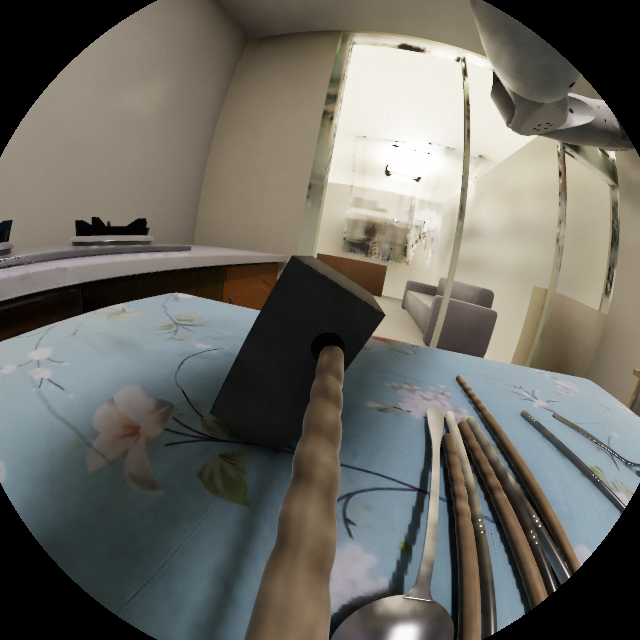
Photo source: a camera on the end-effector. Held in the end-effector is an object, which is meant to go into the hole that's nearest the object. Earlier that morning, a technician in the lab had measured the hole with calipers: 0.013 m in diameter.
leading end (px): (331, 355)
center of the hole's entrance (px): (328, 349)
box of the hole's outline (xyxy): [310, 332, 345, 365]
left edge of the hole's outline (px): (310, 346)
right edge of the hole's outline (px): (345, 352)
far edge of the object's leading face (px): (329, 366)
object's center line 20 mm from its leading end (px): (327, 386)
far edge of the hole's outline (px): (325, 364)
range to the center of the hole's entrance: 9.2 cm
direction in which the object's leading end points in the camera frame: [0.10, -0.26, 0.96]
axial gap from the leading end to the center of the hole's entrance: 11.8 mm
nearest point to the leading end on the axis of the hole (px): (325, 362)
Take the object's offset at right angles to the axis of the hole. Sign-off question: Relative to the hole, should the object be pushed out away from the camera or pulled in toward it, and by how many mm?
Out away from the camera, 2.8 mm
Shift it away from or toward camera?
Away
